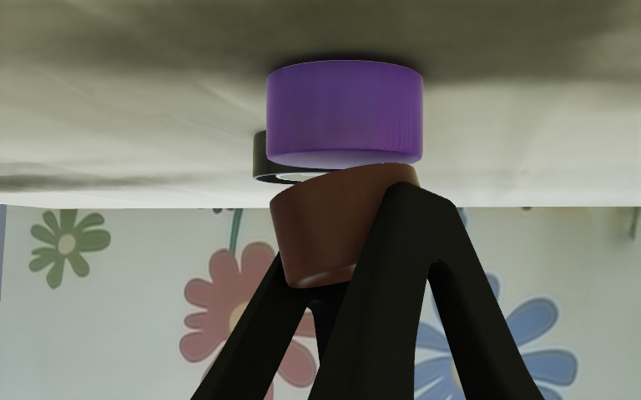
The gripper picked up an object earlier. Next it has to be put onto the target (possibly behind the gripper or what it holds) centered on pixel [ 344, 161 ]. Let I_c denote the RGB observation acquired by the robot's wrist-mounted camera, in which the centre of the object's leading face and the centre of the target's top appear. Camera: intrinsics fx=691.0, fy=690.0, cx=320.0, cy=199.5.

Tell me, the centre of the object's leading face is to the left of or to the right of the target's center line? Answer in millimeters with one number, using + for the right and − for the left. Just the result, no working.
-0.4

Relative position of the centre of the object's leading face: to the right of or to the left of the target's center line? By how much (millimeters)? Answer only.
left, 0.4 mm

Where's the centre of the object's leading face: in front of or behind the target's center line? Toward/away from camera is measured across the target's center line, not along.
in front

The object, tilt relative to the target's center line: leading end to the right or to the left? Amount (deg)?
left, 13.7 deg

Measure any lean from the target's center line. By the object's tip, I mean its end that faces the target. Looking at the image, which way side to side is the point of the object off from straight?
Left

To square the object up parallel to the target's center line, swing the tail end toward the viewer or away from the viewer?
away

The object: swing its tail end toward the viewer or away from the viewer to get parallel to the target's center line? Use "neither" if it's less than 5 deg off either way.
away

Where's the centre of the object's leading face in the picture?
[342, 188]

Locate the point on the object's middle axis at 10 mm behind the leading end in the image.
[354, 236]

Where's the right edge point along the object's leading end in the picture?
[415, 171]

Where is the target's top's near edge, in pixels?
[344, 150]

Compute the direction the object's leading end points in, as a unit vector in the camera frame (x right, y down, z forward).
[-0.23, -0.95, 0.21]

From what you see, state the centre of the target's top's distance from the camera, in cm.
14.0 cm

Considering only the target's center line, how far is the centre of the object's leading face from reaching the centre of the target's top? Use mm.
5.7 mm

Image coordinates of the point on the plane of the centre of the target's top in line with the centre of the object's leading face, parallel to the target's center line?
[342, 159]

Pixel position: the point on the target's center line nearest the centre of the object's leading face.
[343, 189]

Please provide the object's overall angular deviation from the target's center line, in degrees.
16.1 deg
